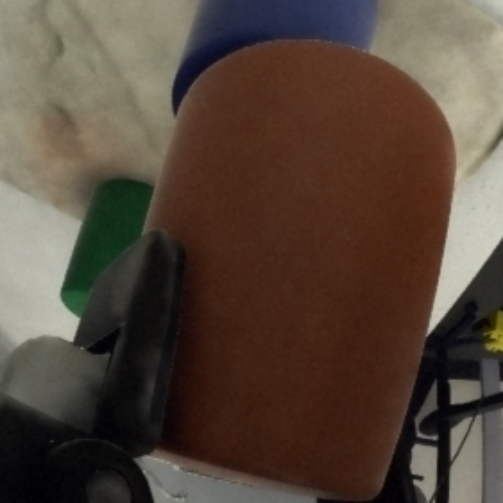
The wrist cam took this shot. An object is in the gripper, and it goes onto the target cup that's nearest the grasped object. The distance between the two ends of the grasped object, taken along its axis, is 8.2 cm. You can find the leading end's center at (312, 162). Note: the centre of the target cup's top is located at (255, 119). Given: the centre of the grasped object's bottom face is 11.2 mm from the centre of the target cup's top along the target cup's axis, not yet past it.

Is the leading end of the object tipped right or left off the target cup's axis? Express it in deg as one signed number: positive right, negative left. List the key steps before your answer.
Leading end at (312, 162)
50 mm back along its center line: (272, 330)
If it were straight, that would be at (287, 326)
The difference has a component of 12.7 px left
At about 4.81 px/mm, that's 12.7 / 4.81 = 2.6 mm
Its back end leans asin(2.6 / 50) = 3° that way, so its leading end points right
Answer: 3
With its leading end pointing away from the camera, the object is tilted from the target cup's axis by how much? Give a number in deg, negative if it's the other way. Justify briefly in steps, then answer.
If it were straight, the object would be seen about 43° from end-on
It's seen about 46° from end-on
Its back end leans 46 - 43 = 3° away from the camera, so its leading end points towards the camera
Answer: -3
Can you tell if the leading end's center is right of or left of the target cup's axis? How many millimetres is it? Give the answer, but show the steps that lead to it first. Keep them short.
Leading end at (312, 162), target cup at (255, 119)
Gap along the axis ≈ 11.2 mm
Pushed straight on, it lands at (316, 136)
Its miss has a component of 62.4 px right
Scale that way ≈ 3.41 px/mm
Offset = 62.4 / 3.41 = 18.3 mm
Answer: Right, 18.3 mm
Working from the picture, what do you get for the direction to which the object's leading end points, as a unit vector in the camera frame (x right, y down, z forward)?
[0.25, -0.70, 0.67]
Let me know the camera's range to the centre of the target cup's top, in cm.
13.1 cm
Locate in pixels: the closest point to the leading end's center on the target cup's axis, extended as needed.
(248, 144)
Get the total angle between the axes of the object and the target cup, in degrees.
5°
